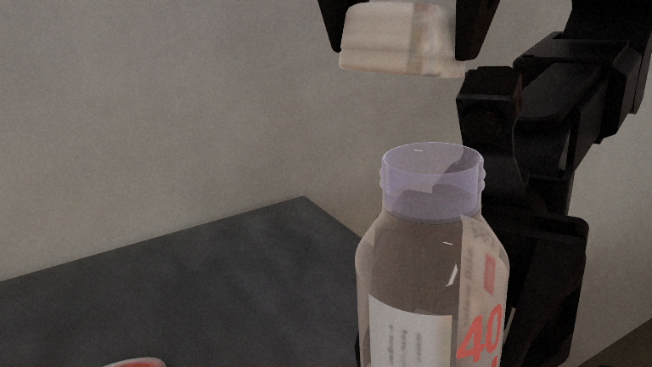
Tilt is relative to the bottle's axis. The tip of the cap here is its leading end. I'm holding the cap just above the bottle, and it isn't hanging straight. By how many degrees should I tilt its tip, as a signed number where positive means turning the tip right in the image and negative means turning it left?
7°

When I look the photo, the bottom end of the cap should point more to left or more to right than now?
right

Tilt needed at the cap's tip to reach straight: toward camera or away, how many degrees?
Away, 9°

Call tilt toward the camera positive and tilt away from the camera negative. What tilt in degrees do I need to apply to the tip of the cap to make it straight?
-9°

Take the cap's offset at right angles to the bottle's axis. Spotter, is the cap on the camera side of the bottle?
No

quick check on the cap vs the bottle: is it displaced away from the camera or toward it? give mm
away from the camera, 3.7 mm

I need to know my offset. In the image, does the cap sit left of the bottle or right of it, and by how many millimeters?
Left of it, 10.9 mm

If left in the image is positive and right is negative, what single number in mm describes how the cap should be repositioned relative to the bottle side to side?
-10.9 mm

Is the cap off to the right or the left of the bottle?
It's off to the left.
